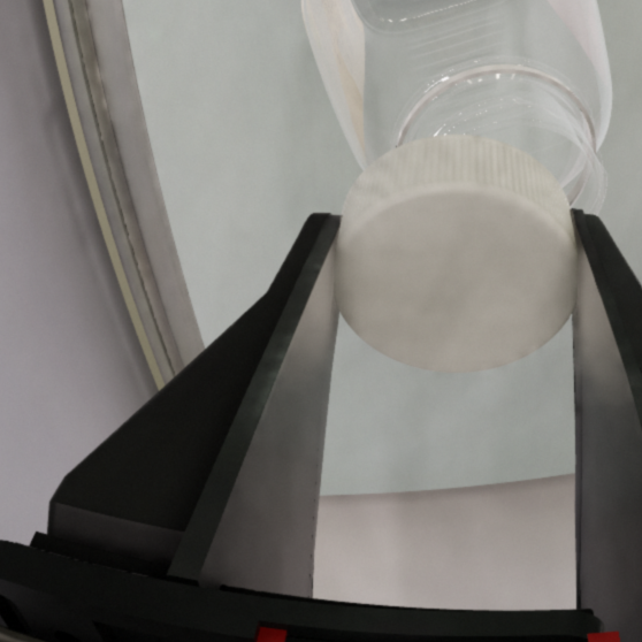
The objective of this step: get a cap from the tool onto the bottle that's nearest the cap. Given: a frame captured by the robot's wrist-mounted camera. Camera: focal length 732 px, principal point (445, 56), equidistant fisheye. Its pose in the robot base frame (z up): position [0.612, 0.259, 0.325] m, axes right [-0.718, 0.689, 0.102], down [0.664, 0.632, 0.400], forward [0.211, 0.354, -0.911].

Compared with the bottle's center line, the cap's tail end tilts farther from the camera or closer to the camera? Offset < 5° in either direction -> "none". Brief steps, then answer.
Leading end at (456, 235)
10 mm back along its center line: (456, 269)
If it were straight, that would be at (463, 270)
The difference has a component of 2.0 px closer to the camera
At about 4.34 px/mm, that's 2.0 / 4.34 = 0.5 mm
Its tail end leans asin(0.5 / 10) = 3° that way, so its leading end points farther from the camera
So: none

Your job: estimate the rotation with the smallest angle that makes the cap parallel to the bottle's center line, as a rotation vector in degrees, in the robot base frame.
[-6, -4, 0]

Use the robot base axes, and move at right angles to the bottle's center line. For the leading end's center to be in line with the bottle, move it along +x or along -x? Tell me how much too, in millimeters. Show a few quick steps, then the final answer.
Move right ≈ 11.2 mm, along [-0.86, 0.52, 0.00]
Move farther from the camera ≈ 0.4 mm, along [0.52, 0.86, 0.00]
x: 11.2 × -0.86 + 0.4 × 0.52 = -9.4 mm
So: -x, 9.4 mm

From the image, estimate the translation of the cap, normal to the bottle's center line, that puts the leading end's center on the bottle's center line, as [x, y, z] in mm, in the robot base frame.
[-9.4, 6.1, 0.0]
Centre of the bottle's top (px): (510, 204)
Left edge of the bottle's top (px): (415, 228)
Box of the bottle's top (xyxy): [414, 119, 605, 277]
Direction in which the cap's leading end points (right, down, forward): [0.02, -0.38, 0.92]
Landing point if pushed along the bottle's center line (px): (453, 217)
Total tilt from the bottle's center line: 7°
